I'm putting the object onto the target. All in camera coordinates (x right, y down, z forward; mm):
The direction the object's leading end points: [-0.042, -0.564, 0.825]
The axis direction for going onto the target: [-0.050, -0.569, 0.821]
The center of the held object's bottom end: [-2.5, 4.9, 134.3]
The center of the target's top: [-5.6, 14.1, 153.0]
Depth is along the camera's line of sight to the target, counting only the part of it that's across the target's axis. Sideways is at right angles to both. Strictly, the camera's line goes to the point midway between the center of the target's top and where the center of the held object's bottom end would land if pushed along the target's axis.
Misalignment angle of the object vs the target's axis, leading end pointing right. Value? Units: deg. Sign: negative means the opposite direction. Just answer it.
0

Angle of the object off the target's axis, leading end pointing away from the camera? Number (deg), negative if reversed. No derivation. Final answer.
0

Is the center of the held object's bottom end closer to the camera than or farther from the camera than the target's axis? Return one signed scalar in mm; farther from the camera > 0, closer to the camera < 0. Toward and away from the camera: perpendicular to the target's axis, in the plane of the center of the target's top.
-18.2

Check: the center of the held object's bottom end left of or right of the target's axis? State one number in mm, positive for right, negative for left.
3.0
